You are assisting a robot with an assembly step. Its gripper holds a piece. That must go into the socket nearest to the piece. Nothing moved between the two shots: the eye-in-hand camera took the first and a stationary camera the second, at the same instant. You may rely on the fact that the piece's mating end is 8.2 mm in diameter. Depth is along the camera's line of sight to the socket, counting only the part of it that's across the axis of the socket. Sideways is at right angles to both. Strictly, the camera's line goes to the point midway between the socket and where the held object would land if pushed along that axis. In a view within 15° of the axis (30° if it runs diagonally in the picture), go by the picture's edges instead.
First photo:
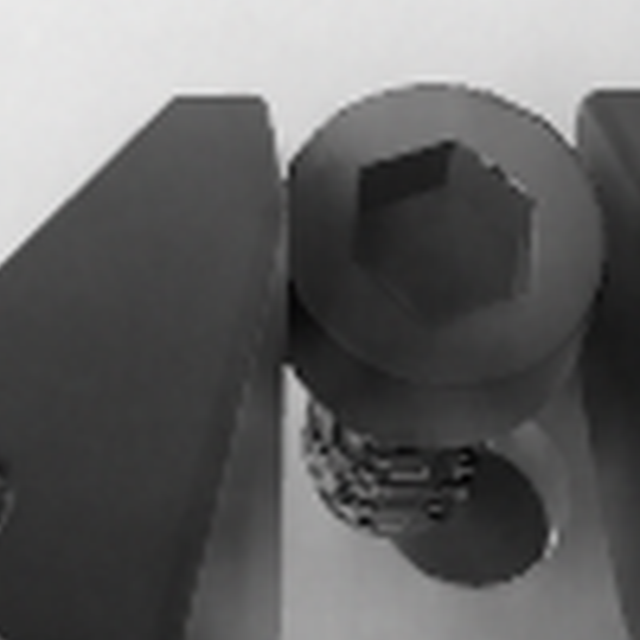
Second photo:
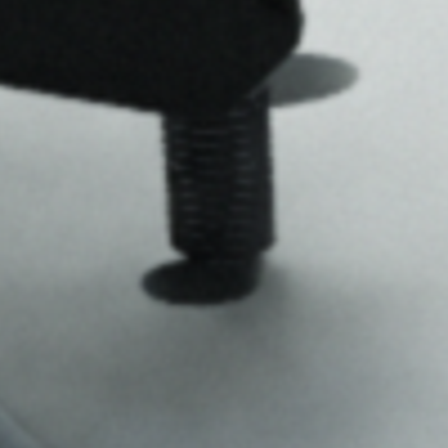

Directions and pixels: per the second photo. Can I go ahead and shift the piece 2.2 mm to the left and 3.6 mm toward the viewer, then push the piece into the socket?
No. Swing the piece's top 4° to the left and 4° away from the viewer, pivoting on its bottom. Then make that move, and slide it straight in.
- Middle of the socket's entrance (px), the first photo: (471, 491)
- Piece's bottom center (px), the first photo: (388, 452)
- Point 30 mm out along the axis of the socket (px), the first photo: (514, 321)
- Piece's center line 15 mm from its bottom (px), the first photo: (414, 343)
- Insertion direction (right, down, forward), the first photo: [0.09, 0.43, 0.90]
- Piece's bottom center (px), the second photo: (221, 241)
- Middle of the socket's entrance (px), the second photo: (198, 280)
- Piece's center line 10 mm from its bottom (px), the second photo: (216, 141)
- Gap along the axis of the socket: 1.9 mm
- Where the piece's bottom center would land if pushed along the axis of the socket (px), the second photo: (224, 260)
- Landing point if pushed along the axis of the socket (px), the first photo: (387, 461)

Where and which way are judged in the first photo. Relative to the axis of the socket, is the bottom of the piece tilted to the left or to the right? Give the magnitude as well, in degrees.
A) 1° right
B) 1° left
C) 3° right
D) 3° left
D

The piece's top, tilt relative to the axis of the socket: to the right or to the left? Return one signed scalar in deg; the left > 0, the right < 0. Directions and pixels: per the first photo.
-3

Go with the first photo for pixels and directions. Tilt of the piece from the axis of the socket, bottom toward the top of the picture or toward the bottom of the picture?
Down

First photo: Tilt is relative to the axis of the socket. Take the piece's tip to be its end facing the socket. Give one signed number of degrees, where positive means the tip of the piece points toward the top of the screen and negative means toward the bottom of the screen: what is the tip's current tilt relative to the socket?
-5
